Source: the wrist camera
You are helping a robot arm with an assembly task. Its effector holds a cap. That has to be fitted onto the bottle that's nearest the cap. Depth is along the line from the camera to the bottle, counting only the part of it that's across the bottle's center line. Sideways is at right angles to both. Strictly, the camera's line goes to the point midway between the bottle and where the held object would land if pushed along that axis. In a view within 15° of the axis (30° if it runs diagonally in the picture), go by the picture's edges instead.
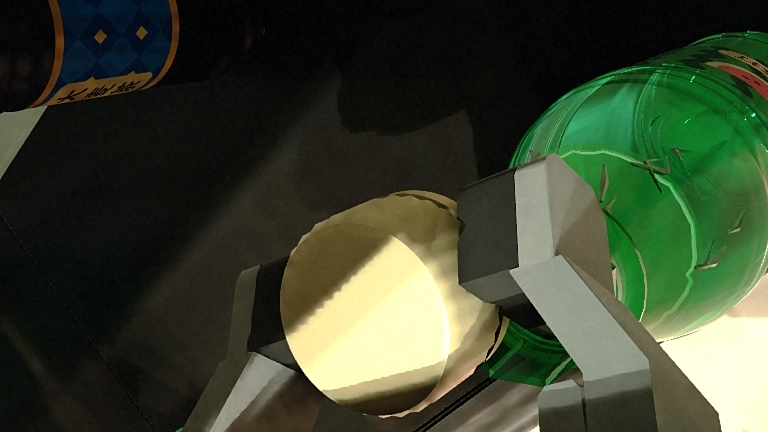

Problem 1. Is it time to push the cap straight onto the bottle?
Not yet. Tilt the cap's tail end 2° toward the bottom of the picture, pivoting on its leading end. Move the cap 0.0126 m toward the bottom of the picture and 0.0047 m nearer to the camera. Then guide it straight on.
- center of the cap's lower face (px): [422, 285]
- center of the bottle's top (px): [516, 314]
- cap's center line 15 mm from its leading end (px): [371, 313]
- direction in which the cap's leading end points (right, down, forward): [0.51, -0.20, 0.84]
